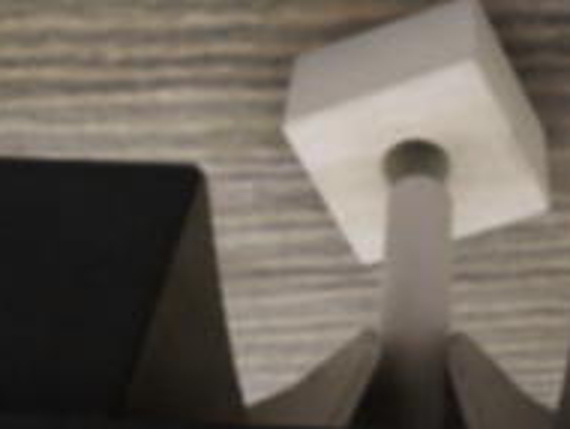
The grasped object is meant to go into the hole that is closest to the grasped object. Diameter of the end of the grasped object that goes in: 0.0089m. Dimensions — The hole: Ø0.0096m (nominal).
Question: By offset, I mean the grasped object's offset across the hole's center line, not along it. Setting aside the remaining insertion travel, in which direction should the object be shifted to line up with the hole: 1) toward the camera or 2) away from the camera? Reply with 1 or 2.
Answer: 2
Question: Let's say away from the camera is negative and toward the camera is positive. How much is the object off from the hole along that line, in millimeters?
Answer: +3.0 mm
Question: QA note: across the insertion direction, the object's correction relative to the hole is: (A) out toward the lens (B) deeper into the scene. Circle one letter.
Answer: B
